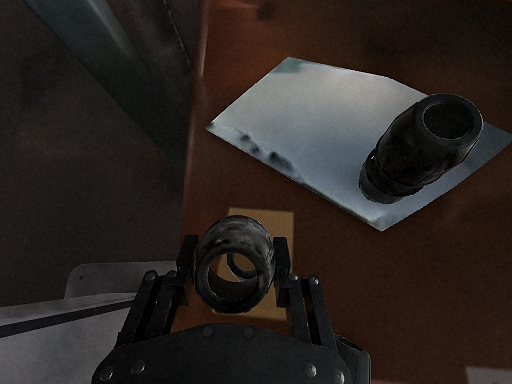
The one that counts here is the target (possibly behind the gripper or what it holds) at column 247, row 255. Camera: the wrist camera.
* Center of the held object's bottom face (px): [237, 251]
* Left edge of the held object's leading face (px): [200, 253]
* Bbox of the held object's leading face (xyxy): [200, 214, 273, 287]
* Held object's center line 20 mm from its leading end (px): [235, 260]
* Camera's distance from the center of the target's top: 20.4 cm
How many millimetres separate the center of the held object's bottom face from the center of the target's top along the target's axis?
Unclear from nearly end-on: about 22 to 44 mm. A look from the side would help.
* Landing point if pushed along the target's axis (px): [247, 254]
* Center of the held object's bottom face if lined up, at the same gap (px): [237, 252]
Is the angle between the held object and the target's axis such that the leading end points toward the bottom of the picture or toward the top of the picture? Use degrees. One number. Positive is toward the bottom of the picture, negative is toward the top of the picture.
-19.3
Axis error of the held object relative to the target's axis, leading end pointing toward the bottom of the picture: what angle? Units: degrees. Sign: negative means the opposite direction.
-19.3
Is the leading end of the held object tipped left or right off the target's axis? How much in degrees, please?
Left, 8.6 degrees
